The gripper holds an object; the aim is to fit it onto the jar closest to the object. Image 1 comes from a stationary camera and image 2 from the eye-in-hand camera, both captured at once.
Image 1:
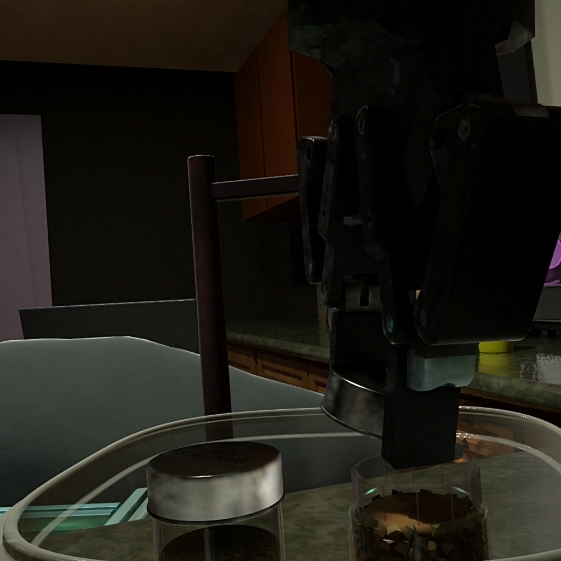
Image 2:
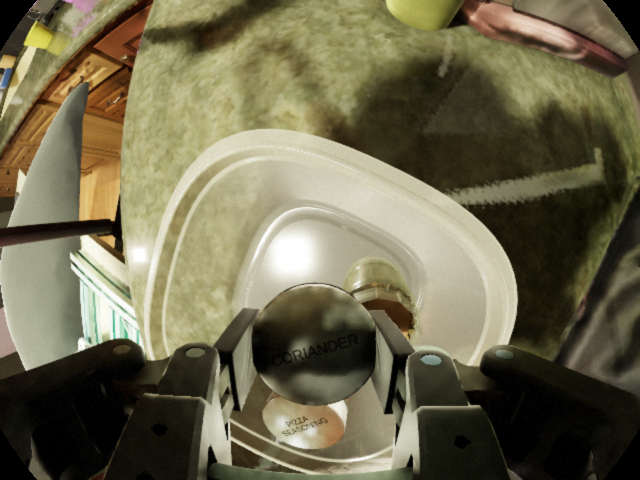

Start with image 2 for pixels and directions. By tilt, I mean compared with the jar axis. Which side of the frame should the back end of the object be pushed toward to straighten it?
Left

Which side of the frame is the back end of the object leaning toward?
Right

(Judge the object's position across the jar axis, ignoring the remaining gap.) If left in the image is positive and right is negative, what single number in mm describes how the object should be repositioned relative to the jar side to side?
-24.3 mm

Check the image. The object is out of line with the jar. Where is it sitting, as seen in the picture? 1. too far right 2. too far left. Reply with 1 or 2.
2

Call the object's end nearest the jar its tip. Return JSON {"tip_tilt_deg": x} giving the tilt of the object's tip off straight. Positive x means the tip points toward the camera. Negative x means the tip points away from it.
{"tip_tilt_deg": -15}

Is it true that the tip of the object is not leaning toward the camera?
Yes
